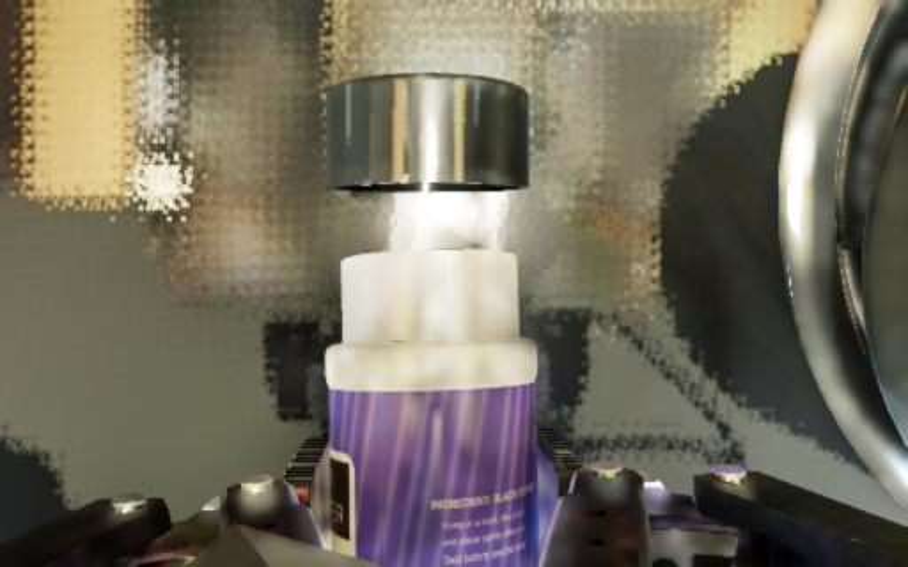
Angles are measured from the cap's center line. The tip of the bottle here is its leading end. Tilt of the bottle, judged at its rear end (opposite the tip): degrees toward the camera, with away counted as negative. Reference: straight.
9.5°
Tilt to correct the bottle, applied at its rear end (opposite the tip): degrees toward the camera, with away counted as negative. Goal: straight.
-9.5°
